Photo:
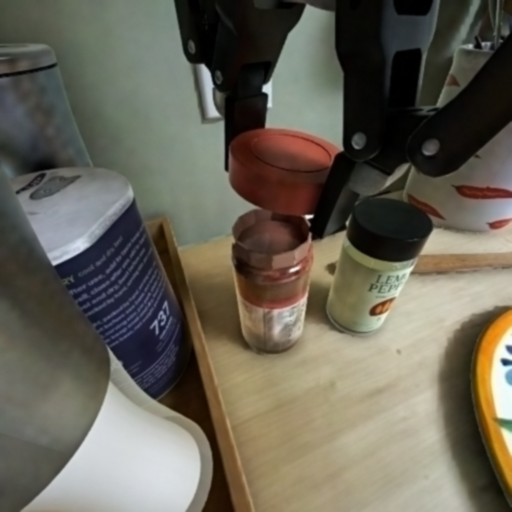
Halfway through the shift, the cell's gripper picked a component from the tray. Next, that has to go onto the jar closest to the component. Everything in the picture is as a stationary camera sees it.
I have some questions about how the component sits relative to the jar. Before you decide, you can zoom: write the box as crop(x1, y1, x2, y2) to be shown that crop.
crop(200, 100, 440, 340)
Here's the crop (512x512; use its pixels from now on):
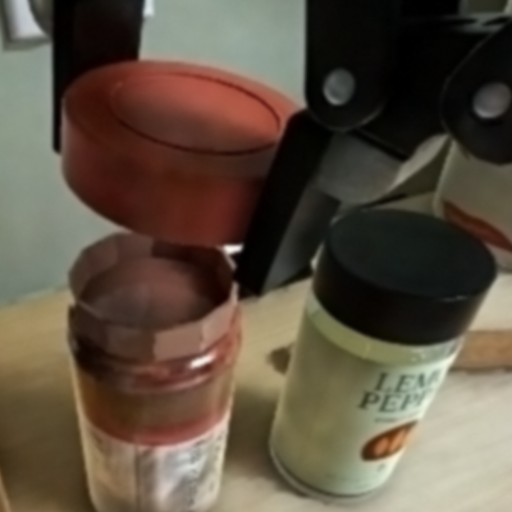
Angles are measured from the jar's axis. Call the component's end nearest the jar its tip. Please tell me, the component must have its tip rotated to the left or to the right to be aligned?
To the right.
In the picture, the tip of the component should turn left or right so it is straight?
right
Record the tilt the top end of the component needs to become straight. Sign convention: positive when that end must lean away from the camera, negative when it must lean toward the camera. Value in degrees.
2°
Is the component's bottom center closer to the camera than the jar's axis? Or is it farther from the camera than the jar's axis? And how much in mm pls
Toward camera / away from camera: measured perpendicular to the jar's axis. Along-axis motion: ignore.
Closer, 9 mm
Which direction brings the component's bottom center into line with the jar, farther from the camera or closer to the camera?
Farther
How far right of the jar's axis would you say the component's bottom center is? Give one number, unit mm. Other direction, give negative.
+6
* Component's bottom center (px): [181, 173]
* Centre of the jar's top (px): [153, 273]
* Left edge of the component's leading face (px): [61, 155]
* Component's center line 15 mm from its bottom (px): [196, 108]
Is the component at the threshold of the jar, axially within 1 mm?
No
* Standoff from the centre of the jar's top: 35 mm
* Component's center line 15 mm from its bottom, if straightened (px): [184, 106]
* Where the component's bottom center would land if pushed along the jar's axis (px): [175, 293]
